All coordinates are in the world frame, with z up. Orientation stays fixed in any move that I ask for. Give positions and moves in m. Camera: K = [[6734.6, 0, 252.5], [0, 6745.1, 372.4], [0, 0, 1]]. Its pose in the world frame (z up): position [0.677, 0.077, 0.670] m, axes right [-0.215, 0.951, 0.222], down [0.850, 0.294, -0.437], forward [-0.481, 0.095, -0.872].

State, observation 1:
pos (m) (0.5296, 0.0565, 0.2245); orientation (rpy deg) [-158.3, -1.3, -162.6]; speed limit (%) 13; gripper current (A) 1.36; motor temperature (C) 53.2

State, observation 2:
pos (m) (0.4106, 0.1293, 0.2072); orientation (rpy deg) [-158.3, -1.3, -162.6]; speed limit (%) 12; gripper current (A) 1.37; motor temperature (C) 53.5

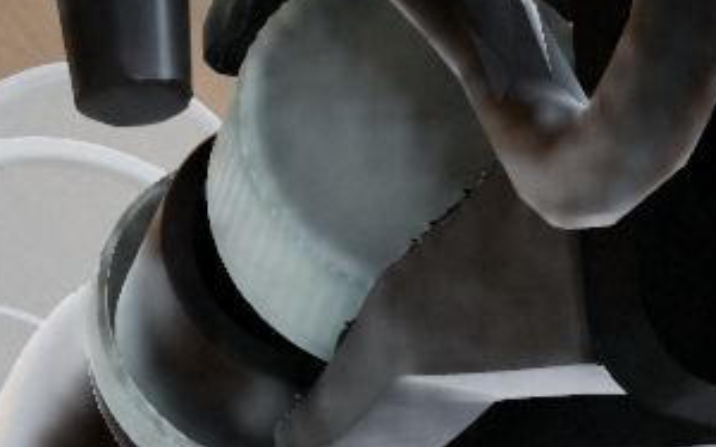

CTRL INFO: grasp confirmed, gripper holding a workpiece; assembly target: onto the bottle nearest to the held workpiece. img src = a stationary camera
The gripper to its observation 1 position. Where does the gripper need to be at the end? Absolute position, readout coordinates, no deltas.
(0.5296, 0.0565, 0.2245)

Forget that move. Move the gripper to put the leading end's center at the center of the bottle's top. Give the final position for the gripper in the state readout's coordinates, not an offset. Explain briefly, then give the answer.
Now at (0.4106, 0.1293, 0.2072)
Move by (0.0016, -0.0050, -0.0072)
x: 0.4106 + 0.0016 = 0.4122
y: 0.1293 - 0.0050 = 0.1243
z: 0.2072 - 0.0072 = 0.2000
Answer: (0.4122, 0.1243, 0.2000)
